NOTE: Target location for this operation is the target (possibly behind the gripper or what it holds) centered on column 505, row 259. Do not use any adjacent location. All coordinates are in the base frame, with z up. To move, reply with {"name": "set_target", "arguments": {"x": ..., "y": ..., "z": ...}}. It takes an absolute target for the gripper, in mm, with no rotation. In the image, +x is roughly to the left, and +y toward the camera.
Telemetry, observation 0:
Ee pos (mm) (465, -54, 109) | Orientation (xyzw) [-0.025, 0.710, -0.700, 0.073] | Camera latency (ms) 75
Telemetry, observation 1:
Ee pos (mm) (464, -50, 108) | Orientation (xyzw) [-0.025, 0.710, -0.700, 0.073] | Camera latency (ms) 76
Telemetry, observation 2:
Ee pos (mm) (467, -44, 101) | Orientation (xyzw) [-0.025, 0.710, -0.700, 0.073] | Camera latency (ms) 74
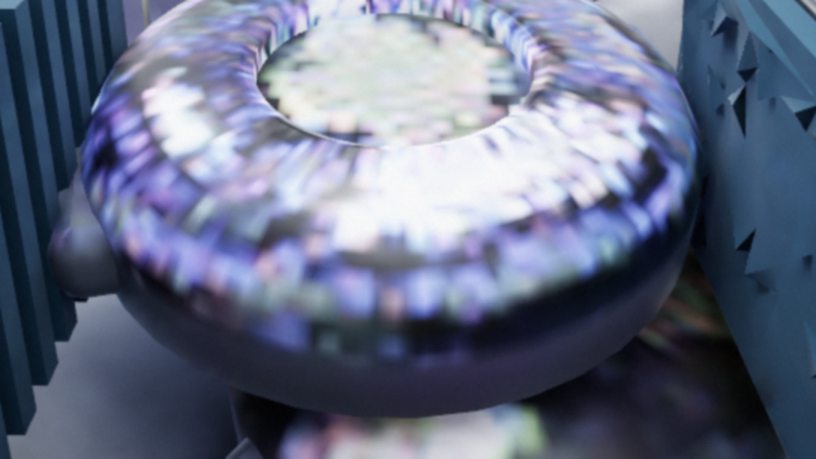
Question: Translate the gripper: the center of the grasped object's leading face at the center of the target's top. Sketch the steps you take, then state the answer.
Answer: Now at (467, -44, 101)
Move by (-9, 1, -6)
x: 467 - 9 = 458
y: -44 + 1 = -43
z: 101 - 6 = 95
=> {"name": "set_target", "arguments": {"x": 458, "y": -43, "z": 95}}
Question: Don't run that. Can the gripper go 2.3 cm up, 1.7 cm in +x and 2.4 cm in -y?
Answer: {"name": "set_target", "arguments": {"x": 484, "y": -68, "z": 124}}
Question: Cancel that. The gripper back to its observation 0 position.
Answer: {"name": "set_target", "arguments": {"x": 465, "y": -54, "z": 109}}
